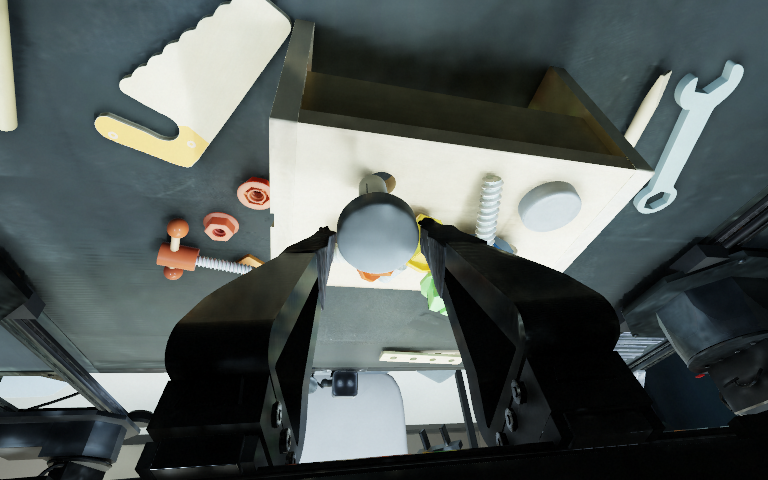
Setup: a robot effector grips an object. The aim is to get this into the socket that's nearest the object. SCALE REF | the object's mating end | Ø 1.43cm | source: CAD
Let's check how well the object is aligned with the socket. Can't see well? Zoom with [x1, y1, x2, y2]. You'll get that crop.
[300, 110, 460, 270]
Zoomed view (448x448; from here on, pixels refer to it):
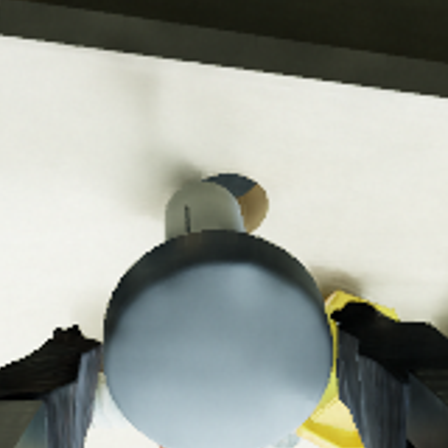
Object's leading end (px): (202, 217)
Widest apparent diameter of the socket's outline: 86 px
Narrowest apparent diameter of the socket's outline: 66 px
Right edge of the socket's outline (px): (269, 203)
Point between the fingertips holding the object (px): (217, 338)
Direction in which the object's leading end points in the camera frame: [-0.07, -0.50, 0.87]
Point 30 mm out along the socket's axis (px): (239, 324)
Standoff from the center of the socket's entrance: 4.1 mm
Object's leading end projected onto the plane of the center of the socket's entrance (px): (201, 202)
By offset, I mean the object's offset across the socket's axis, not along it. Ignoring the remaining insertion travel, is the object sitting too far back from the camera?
No.
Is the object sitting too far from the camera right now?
No
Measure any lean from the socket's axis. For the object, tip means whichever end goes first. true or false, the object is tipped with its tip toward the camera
false
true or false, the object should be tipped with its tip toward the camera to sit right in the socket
true
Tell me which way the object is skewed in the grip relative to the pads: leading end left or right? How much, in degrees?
0 degrees
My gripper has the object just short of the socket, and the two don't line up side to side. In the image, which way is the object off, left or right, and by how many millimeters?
Left, 4.5 mm
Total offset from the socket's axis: 4.9 mm
